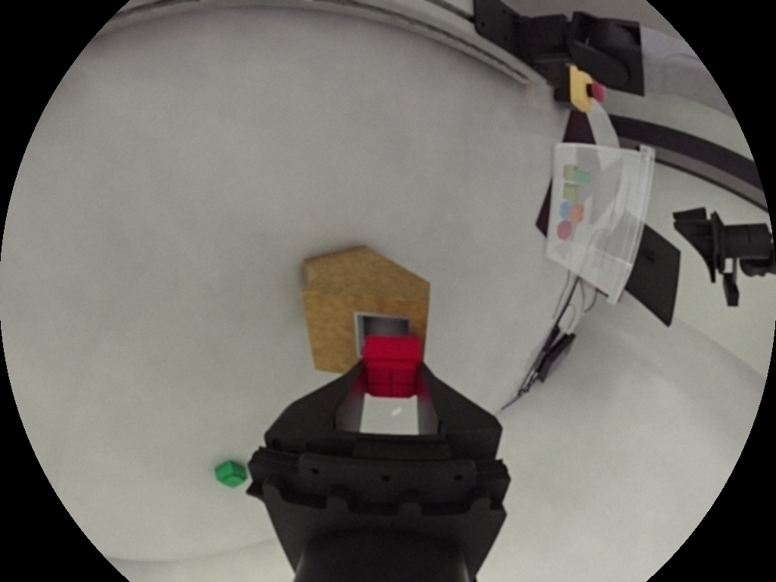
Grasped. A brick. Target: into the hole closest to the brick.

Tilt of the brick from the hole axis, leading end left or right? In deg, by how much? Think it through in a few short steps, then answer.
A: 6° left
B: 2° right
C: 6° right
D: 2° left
Leading end at (392, 355)
20 mm back along its center line: (391, 379)
If it were straight, that would be at (387, 377)
The difference has a component of 3.9 px right
At about 1.75 px/mm, that's 3.9 / 1.75 = 2.2 mm
Its rear end leans asin(2.2 / 20) = 6° that way, so its leading end points left
Answer: A

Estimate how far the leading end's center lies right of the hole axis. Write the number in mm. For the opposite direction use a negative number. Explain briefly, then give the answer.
Leading end at (392, 355), hole at (382, 338)
Gap along the axis ≈ 9.5 mm
Pushed straight in, it lands at (394, 346)
Its miss has a component of 13.9 px right
Scale that way ≈ 1.53 px/mm
Offset = 13.9 / 1.53 = 9.1 mm
Answer: 9.1

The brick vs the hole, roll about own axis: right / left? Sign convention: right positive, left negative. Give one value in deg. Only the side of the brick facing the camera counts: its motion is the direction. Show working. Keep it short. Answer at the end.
Across its leading end, its midline runs from (367, 354) to (418, 356)
Matched to the hole, that would run from (367, 354) to (418, 356)
So it's rolled about 0°
Answer: 0

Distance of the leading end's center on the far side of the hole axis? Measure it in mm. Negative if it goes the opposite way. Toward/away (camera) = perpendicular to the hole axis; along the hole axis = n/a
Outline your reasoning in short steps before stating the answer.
Leading end at (392, 355), hole at (382, 338)
Gap along the axis ≈ 9.5 mm
Pushed straight in, it lands at (394, 346)
Its miss has a component of 5.0 px away from the camera
Scale that way ≈ 1.21 px/mm
Offset = 5.0 / 1.21 = 4.1 mm
Answer: 4.1

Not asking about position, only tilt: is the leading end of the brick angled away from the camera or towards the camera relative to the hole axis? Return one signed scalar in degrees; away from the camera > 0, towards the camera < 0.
-2
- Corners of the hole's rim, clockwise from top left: (357, 314), (408, 319), (406, 360), (359, 355)
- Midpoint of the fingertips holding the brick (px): (393, 368)
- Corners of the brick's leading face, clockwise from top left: (366, 335), (419, 336), (416, 373), (368, 372)
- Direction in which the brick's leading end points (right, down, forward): [0.06, -0.48, 0.88]
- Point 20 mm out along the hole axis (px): (376, 357)
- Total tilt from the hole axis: 7°
